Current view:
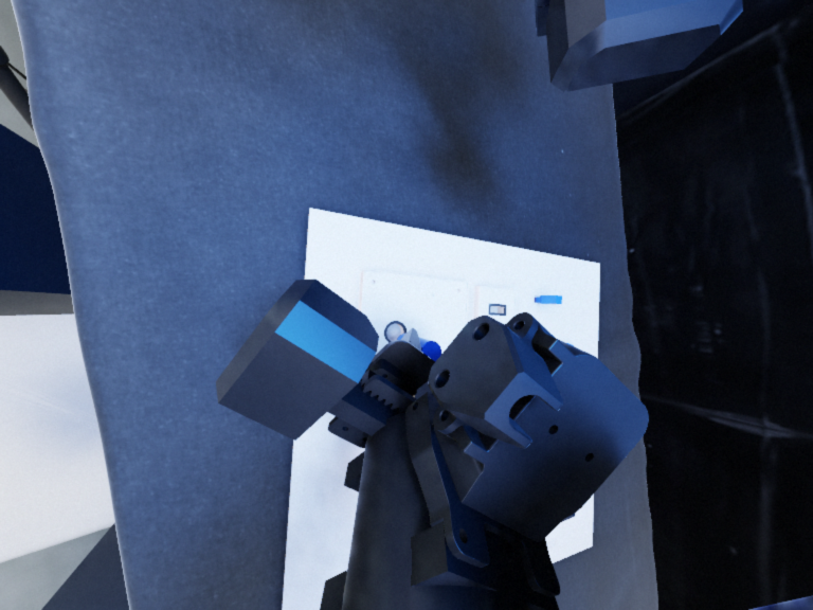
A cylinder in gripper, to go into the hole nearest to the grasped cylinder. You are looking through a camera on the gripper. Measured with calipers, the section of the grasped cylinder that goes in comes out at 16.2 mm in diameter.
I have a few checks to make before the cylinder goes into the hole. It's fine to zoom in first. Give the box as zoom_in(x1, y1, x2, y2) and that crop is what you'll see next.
zoom_in(360, 290, 470, 400)
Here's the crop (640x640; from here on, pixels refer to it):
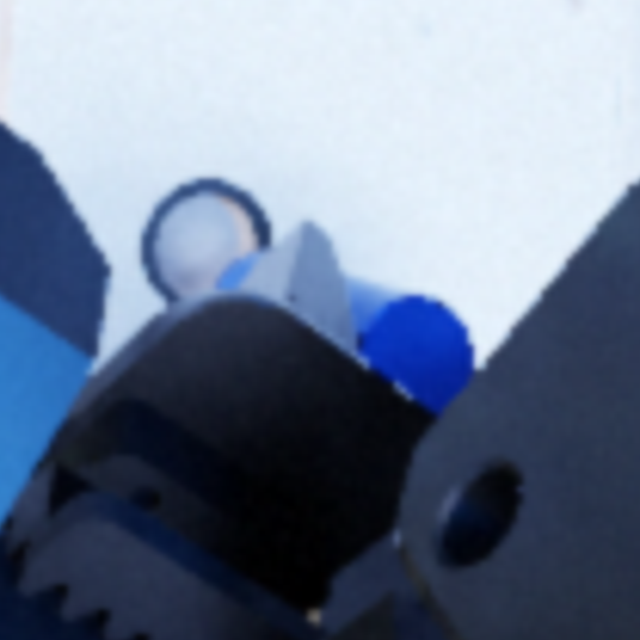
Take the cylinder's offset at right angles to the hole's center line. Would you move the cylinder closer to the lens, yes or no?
Yes
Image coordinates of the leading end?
(259, 305)
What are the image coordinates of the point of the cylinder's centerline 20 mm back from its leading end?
(313, 325)
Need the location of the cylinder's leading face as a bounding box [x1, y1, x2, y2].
[207, 250, 309, 360]
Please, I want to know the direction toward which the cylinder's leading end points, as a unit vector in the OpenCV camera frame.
[-0.37, 0.00, 0.93]
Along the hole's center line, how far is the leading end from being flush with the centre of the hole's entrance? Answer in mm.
Hard to tell from this far: probably 8 to 34 mm. A closer look would settle it.
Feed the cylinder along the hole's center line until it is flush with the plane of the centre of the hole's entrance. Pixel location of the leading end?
(213, 291)
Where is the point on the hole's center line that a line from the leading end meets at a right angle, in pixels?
(252, 258)
